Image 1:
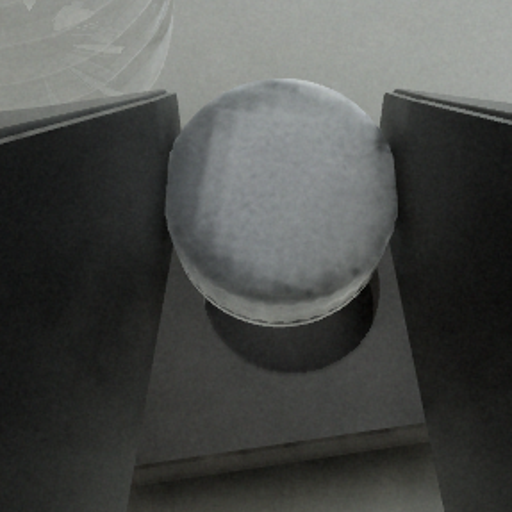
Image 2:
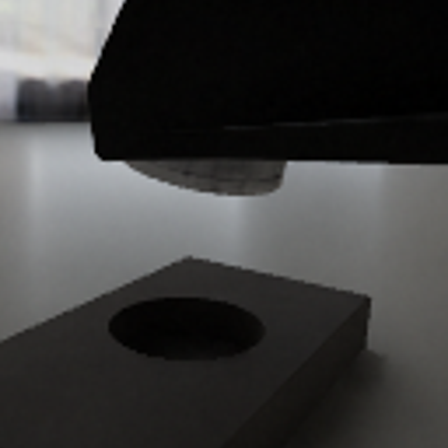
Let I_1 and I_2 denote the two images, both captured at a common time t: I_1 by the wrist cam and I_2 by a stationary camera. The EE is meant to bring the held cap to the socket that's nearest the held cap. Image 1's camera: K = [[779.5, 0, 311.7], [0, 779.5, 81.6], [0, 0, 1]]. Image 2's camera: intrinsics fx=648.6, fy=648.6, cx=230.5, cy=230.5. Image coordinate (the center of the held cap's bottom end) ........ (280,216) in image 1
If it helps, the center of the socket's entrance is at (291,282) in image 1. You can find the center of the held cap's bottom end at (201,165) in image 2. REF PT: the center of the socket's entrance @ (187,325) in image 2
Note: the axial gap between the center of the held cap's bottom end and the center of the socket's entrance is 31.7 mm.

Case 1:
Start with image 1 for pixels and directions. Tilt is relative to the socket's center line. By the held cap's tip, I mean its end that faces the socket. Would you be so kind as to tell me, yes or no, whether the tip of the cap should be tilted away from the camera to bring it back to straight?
No

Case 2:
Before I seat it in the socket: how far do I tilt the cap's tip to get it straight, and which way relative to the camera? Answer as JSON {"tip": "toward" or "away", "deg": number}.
{"tip": "toward", "deg": 10.7}

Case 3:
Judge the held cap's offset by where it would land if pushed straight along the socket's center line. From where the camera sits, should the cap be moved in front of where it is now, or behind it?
behind

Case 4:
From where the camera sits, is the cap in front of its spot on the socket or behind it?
in front

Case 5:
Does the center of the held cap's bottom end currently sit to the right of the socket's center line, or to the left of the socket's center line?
Left

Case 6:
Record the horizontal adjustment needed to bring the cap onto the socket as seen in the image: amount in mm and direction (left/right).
2.4 mm right

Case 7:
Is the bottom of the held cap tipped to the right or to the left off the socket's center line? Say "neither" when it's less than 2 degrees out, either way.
neither
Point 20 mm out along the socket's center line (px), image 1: (297,230)
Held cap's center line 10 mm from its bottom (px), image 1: (281,192)
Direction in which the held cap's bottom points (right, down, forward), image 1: [-0.05, 0.44, 0.90]
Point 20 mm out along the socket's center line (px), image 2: (191,224)
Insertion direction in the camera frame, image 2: [-0.06, 0.96, 0.26]
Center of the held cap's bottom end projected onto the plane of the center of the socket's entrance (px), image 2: (193,335)
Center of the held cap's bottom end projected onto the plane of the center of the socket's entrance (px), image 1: (275,304)

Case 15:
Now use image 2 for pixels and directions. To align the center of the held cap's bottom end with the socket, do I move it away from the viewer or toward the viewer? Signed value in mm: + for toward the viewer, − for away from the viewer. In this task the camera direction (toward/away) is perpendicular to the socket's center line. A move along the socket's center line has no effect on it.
-4.4

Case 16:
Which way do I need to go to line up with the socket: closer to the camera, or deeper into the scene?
Deeper into the scene.
